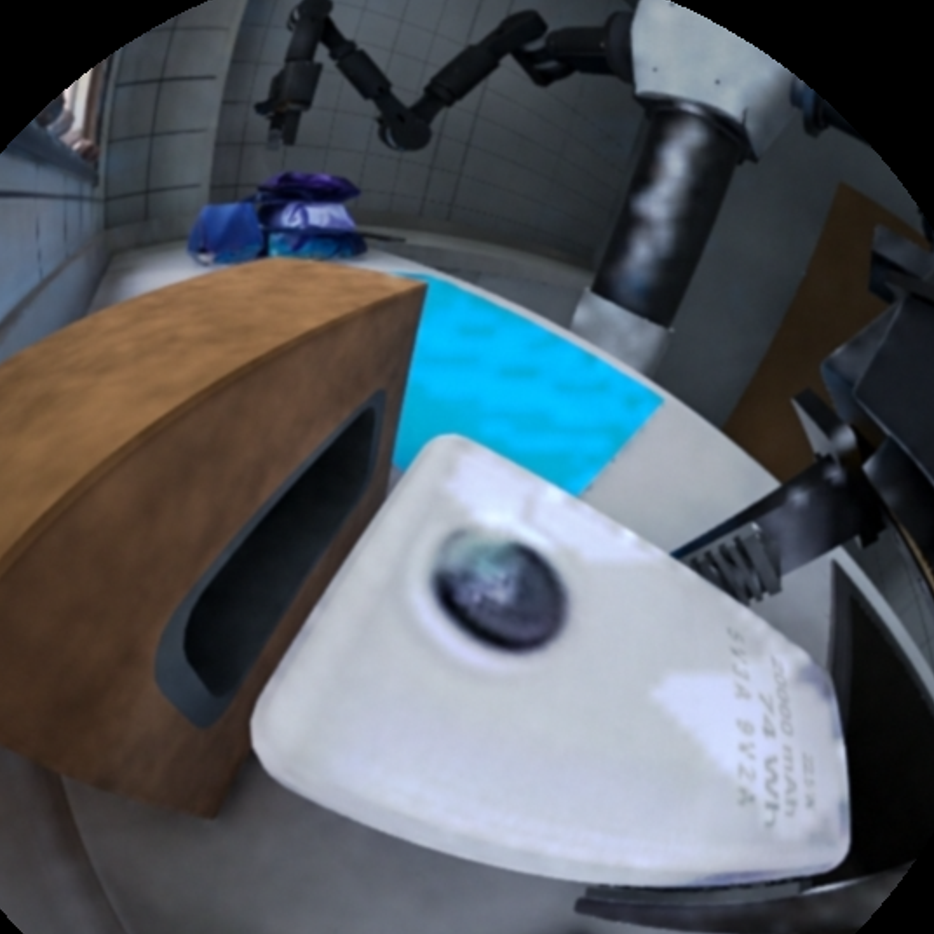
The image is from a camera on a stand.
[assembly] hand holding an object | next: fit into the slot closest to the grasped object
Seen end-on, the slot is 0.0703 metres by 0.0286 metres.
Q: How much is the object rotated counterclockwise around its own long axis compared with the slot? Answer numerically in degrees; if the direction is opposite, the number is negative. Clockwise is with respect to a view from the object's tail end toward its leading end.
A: 2
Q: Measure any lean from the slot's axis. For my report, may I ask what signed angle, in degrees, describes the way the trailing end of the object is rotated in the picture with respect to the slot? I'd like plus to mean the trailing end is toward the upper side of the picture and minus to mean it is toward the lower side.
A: -7°
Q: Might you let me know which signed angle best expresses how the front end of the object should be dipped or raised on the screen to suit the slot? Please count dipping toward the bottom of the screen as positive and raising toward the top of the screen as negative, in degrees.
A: +7°
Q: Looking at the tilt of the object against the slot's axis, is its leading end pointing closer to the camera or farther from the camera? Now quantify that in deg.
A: 5° closer
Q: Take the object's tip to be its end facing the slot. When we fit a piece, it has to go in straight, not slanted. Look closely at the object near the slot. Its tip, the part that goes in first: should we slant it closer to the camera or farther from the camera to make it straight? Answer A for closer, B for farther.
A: B
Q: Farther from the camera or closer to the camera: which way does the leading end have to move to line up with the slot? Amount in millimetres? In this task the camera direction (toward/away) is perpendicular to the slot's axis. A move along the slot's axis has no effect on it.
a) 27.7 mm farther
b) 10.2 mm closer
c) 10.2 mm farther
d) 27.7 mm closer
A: c
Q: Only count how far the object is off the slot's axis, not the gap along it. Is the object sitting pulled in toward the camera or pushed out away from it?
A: Pulled in toward the camera, 10.2 mm.
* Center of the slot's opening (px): x=302, y=531
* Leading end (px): x=348, y=568
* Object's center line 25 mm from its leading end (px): x=481, y=636
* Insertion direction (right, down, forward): [-0.94, -0.35, 0.04]
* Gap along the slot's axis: 13.9 mm
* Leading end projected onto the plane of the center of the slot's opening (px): x=277, y=539
